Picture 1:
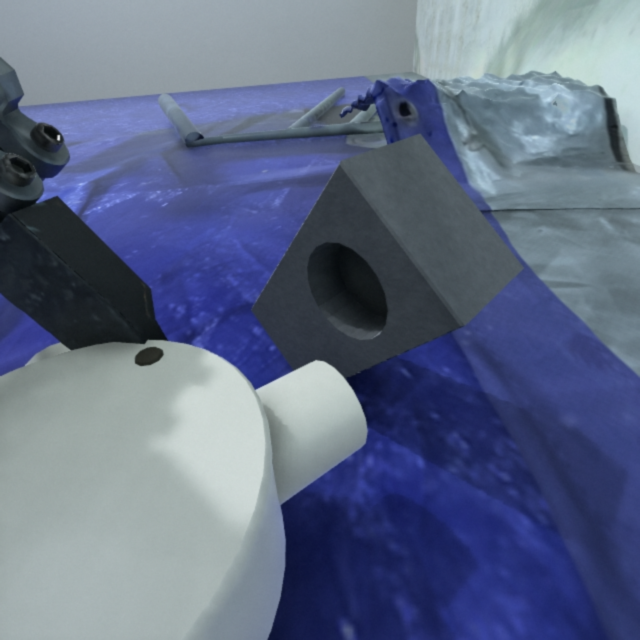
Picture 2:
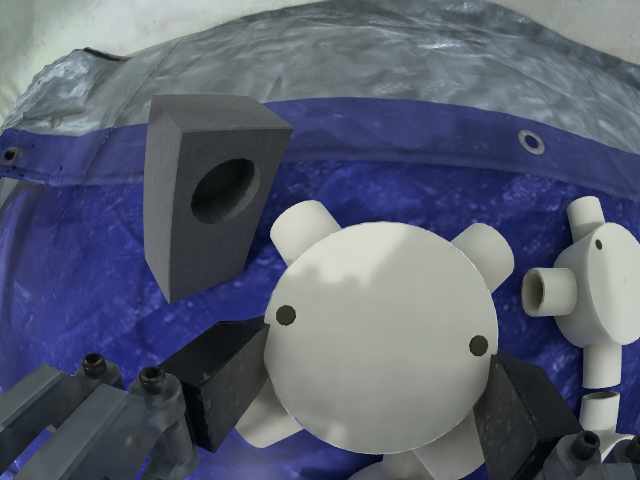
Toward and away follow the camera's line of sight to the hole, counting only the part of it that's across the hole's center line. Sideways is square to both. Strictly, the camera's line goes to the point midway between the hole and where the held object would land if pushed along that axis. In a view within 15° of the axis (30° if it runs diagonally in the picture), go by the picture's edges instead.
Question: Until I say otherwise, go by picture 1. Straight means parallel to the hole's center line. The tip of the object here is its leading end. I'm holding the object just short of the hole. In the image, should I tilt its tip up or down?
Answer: Up

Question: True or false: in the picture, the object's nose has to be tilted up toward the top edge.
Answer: True

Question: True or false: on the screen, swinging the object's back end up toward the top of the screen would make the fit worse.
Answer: True

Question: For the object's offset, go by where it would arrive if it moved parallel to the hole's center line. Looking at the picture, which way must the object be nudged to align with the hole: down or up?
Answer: Up

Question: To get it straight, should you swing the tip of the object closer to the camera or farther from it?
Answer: farther

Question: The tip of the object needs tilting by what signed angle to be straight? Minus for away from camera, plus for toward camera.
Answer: -3°
